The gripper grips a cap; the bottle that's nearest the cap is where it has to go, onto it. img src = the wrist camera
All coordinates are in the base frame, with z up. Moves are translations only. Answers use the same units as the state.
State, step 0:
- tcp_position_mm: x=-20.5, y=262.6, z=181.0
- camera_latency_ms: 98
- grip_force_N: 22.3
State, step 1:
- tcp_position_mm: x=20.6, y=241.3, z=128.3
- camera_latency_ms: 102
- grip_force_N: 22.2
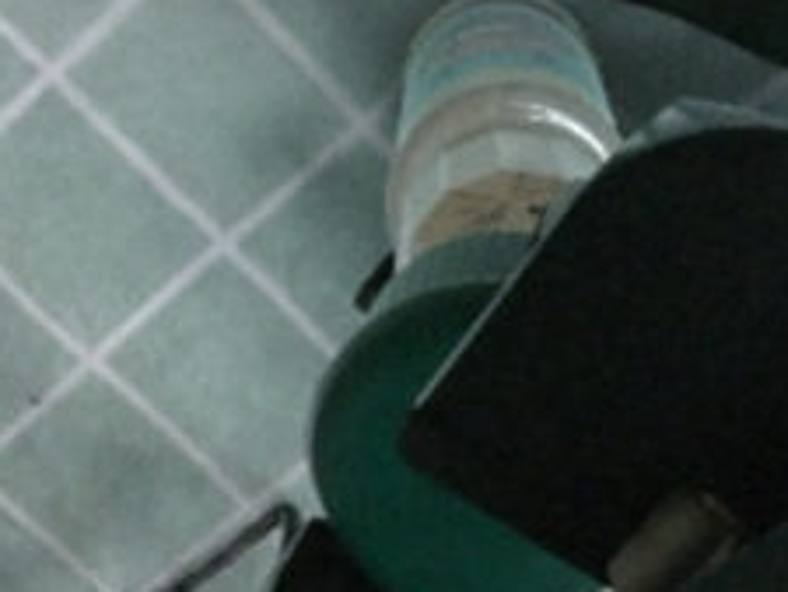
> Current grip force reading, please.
22.2 N
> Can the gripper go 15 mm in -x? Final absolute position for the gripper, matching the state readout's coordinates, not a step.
x=5.6, y=241.3, z=128.3
